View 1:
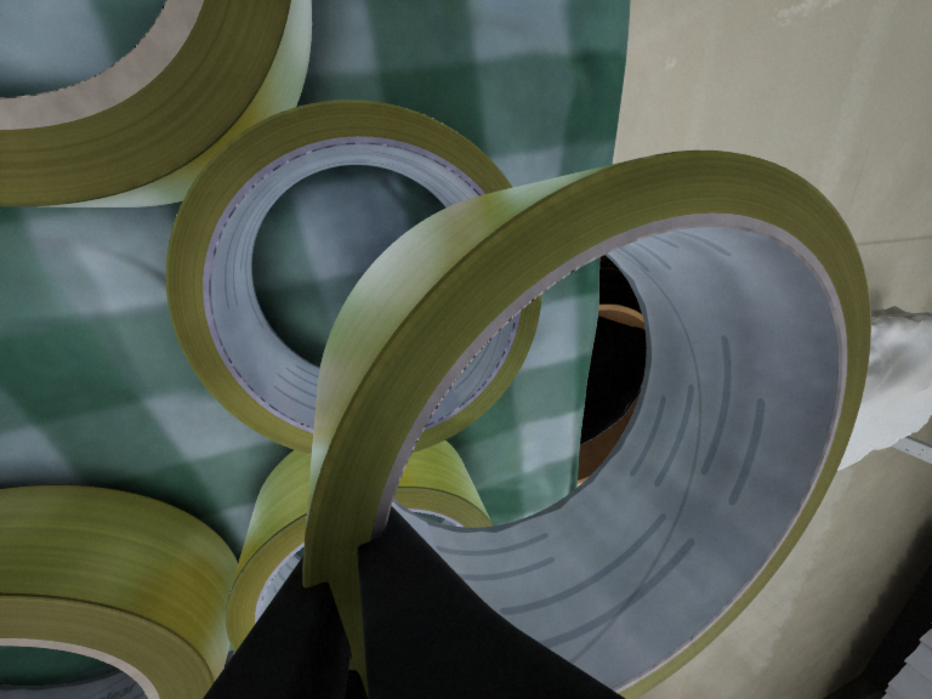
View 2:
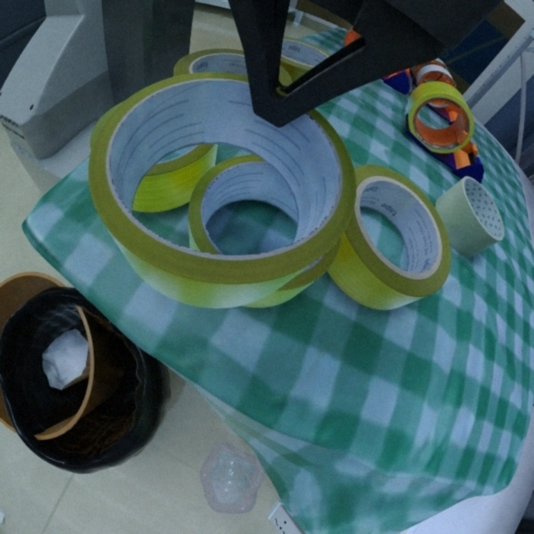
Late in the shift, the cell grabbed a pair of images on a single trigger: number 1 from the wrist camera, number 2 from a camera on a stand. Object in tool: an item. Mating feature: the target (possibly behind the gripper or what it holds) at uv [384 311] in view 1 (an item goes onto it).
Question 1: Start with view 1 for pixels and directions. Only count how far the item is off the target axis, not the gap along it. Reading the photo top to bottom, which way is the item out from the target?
Toward the bottom
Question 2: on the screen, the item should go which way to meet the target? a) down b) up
b
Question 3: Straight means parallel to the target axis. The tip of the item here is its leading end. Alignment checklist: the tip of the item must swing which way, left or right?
right
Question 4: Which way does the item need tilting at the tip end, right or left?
Right
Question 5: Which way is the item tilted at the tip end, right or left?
Left
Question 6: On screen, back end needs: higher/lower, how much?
Lower, 3°
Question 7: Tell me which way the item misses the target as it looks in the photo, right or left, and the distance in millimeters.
Right, 28 millimeters
